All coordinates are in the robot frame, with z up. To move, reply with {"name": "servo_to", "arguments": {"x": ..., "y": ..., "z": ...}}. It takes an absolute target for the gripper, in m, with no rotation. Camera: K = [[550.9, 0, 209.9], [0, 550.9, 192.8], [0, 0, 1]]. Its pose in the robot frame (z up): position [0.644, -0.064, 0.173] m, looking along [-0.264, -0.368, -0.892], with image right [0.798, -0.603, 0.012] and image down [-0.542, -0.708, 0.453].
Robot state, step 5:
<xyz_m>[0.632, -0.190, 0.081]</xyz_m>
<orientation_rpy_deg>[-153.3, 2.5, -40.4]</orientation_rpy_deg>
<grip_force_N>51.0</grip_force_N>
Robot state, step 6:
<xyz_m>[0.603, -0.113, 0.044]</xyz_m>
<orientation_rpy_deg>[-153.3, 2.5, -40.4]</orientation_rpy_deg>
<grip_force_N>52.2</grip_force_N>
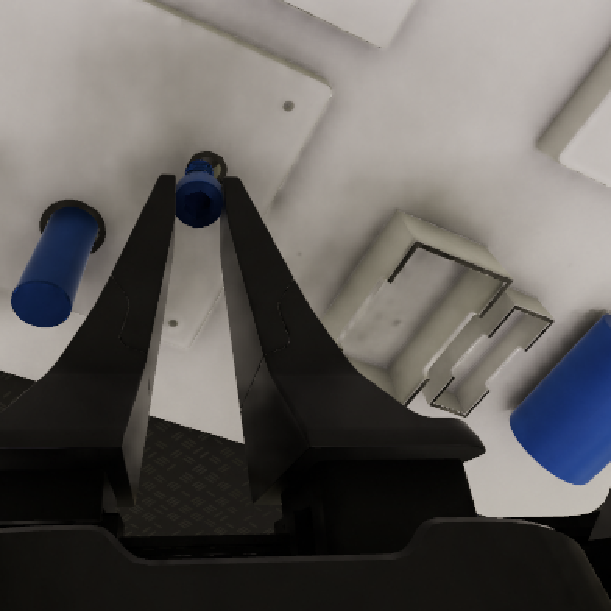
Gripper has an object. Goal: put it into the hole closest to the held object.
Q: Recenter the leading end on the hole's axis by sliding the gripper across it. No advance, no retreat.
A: {"name": "servo_to", "arguments": {"x": 0.603, "y": -0.117, "z": 0.044}}
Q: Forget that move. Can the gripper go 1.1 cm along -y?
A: {"name": "servo_to", "arguments": {"x": 0.603, "y": -0.124, "z": 0.044}}
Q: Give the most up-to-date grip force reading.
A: 52.2 N
